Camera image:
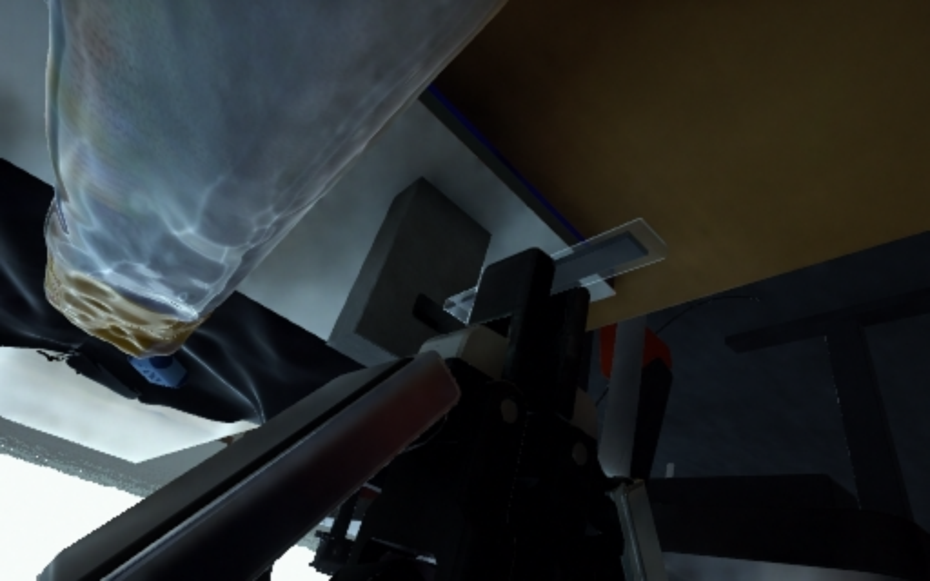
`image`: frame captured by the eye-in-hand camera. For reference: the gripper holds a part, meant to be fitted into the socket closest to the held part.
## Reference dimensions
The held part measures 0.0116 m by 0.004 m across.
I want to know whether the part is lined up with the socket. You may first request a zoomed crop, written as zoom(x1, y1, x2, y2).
zoom(340, 220, 530, 410)
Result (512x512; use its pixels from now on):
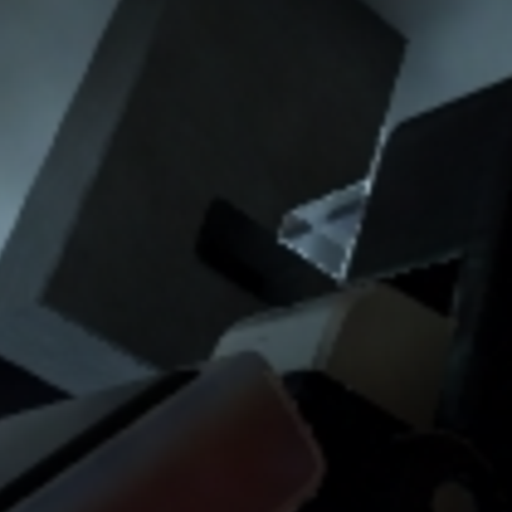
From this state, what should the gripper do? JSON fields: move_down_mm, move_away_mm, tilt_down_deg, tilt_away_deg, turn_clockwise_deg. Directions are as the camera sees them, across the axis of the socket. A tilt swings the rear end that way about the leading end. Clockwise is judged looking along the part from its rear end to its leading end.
{"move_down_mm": -1.9, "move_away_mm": 2.4, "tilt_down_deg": 0, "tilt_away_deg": 1, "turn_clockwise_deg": 1}
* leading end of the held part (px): (314, 250)
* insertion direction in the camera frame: [-0.65, 0.28, 0.70]
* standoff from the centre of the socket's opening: 1.4 cm
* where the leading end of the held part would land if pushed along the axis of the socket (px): (245, 276)
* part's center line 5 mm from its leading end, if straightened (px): (341, 239)
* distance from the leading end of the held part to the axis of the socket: 0.3 cm
